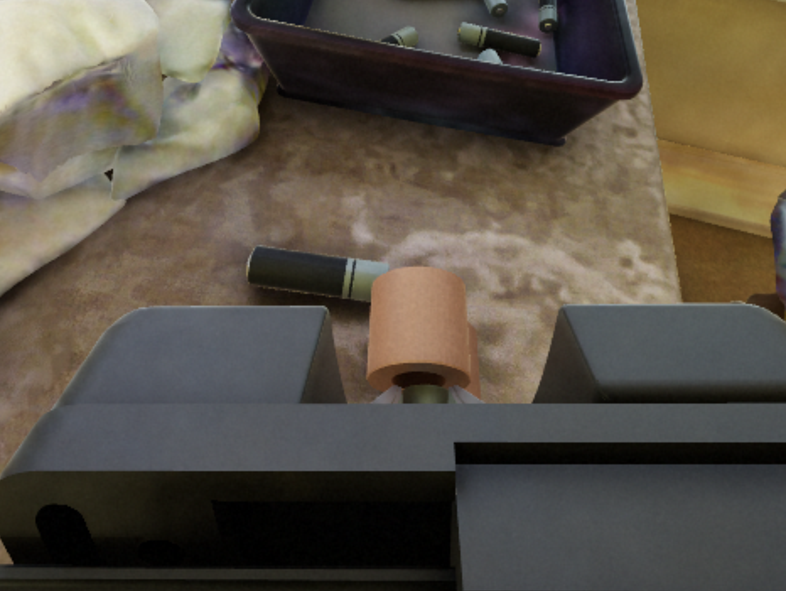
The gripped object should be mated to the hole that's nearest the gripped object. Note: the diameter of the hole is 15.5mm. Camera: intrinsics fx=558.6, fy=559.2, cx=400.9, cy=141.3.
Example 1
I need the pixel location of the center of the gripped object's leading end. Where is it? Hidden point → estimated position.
(425,387)

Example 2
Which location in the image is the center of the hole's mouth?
(418,381)

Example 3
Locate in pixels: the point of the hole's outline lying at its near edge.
(418,371)

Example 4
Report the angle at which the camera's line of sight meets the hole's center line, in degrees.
72°

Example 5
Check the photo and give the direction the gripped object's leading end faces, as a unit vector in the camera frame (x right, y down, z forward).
[0.02, -0.76, 0.65]

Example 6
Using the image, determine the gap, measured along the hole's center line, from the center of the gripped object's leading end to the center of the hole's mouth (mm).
1 mm

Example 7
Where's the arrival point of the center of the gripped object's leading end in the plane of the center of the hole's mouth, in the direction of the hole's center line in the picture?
(425,383)

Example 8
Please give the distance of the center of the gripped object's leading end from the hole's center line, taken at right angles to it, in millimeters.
3 mm
